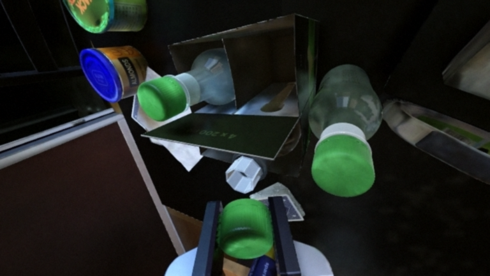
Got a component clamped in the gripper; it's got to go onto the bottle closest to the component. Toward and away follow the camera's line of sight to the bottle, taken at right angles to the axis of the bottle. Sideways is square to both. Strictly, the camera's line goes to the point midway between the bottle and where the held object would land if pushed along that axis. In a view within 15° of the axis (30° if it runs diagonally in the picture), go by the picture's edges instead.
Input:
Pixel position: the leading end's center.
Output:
x=245, y=214
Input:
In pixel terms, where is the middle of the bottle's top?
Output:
x=239, y=181
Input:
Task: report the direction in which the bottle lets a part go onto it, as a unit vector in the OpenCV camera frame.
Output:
[0.43, -0.47, 0.77]
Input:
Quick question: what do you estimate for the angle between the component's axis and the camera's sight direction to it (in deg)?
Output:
54°
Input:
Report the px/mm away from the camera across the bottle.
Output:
1.0
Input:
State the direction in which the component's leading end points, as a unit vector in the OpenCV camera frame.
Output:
[-0.01, -0.51, 0.86]
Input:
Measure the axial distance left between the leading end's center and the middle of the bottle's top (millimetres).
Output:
16.8 mm
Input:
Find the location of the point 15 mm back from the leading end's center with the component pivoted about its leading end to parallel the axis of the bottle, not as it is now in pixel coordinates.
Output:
x=232, y=239
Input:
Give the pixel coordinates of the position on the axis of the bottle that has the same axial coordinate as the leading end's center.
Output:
x=225, y=200
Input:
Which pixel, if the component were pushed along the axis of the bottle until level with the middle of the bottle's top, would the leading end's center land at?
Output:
x=257, y=192
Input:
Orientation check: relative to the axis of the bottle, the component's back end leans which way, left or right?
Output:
Right
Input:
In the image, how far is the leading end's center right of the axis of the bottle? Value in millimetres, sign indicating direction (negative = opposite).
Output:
13.4
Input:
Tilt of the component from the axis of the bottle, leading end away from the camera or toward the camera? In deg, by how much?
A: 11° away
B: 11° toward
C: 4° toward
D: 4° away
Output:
A
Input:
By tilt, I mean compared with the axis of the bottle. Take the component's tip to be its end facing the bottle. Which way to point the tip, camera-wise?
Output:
Toward the camera.
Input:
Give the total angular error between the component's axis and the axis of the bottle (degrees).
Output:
26°
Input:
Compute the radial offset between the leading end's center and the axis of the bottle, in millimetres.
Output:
13.4 mm
